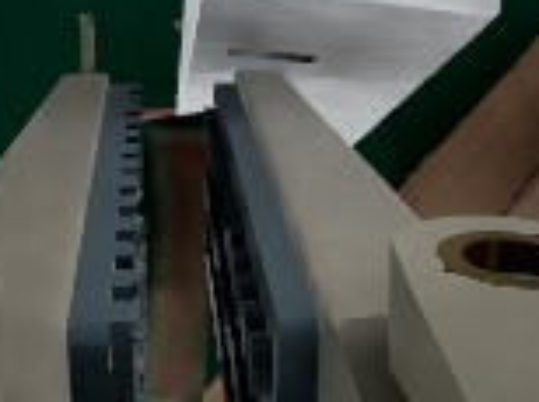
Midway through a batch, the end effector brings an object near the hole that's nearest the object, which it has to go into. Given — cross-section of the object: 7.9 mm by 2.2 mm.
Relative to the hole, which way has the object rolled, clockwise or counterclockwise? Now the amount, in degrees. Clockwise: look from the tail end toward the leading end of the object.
Counterclockwise, 15.6°
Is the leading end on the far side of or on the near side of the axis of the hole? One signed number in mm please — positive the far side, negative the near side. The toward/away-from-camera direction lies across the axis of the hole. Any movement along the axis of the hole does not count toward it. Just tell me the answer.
2.2
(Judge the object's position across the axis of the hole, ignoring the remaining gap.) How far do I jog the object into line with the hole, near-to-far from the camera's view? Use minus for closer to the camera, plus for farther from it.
-2.2 mm
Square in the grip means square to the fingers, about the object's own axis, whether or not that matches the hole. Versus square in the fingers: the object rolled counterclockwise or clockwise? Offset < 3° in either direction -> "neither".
Counterclockwise
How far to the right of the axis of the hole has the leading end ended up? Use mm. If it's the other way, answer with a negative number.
-8.0
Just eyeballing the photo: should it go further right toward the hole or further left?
It should go further right.
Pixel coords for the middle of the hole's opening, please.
[272, 55]
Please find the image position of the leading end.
[187, 109]
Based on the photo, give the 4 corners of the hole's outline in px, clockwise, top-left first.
[229, 47], [317, 56], [313, 63], [227, 55]
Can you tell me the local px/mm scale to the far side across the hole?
2.7
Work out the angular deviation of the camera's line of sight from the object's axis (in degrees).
78.3°
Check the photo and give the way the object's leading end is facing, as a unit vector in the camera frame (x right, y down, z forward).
[0.08, -1.00, -0.04]
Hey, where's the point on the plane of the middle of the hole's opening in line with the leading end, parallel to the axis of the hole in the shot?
[191, 55]
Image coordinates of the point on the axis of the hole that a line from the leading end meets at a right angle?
[268, 110]
